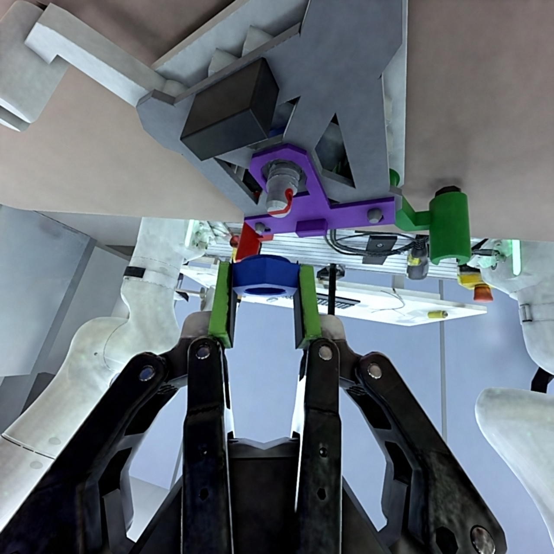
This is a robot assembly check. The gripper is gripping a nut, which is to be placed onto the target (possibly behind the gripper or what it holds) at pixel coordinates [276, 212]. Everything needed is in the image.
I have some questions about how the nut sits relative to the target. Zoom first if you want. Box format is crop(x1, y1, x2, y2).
crop(190, 170, 350, 330)
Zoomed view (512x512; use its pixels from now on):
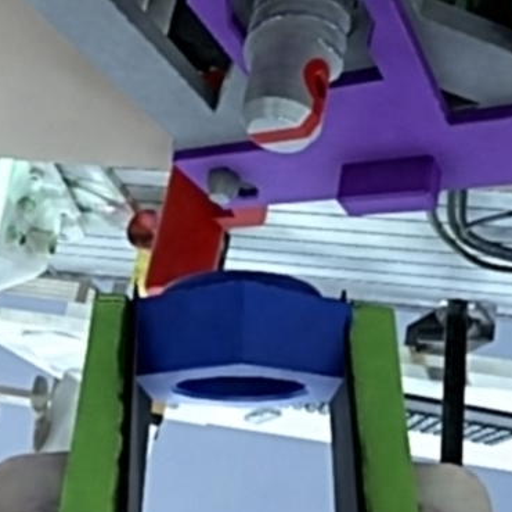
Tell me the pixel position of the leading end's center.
(242, 295)
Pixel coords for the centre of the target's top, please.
(277, 136)
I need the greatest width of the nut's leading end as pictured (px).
168
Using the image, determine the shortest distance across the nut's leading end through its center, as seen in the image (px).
53
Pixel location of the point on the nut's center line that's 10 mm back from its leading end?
(241, 354)
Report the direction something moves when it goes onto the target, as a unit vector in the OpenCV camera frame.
[0.17, -0.95, 0.26]
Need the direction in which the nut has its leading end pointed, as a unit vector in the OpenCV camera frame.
[0.00, -0.97, 0.25]
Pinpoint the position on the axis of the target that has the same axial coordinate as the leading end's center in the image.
(243, 312)
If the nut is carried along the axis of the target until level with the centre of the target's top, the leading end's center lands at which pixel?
(279, 107)
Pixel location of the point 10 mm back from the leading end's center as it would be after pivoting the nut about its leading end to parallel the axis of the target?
(230, 353)
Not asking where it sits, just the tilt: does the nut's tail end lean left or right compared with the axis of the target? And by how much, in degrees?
10° right
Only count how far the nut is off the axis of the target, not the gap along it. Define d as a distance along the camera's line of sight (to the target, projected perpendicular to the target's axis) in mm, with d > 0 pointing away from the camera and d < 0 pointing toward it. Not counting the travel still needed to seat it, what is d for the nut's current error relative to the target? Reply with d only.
-9
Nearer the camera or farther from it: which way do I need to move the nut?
Farther from it.
